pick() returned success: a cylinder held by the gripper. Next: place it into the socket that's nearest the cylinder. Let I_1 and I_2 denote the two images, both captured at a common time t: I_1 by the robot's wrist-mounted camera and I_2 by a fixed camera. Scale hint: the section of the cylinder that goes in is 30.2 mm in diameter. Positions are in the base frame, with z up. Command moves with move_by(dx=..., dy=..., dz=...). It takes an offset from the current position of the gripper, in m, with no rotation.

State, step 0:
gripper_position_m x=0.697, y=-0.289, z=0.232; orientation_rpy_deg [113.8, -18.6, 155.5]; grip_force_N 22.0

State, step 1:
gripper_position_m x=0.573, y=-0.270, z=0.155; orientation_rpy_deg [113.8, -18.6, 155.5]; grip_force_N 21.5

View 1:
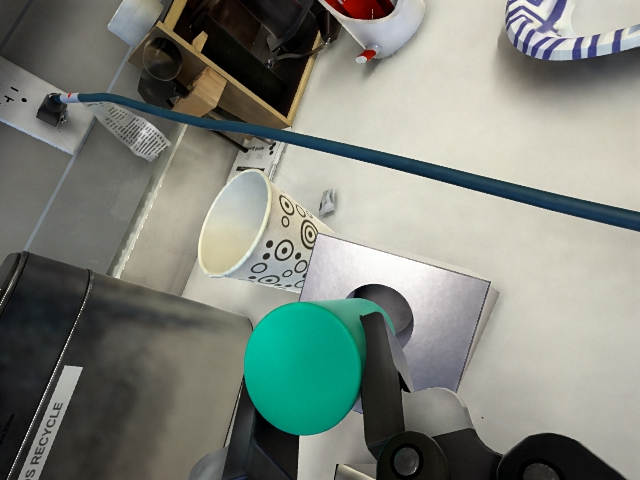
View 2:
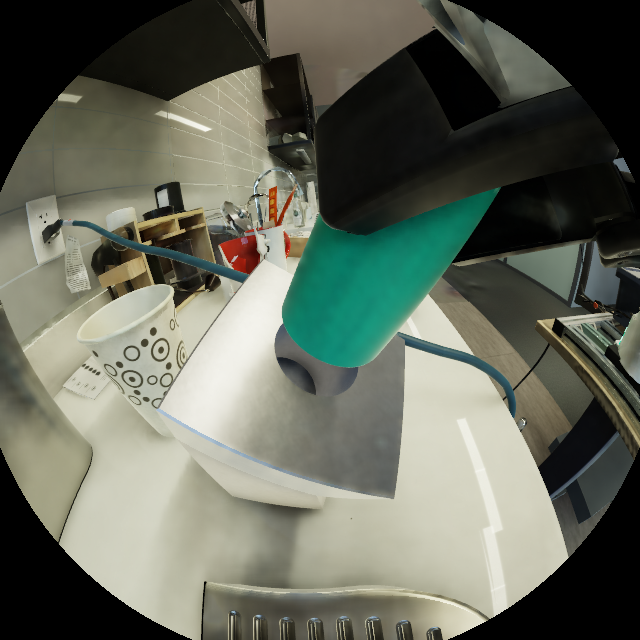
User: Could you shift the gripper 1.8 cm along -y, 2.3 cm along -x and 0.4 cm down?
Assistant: move_by(dx=-0.023, dy=-0.018, dz=-0.004)
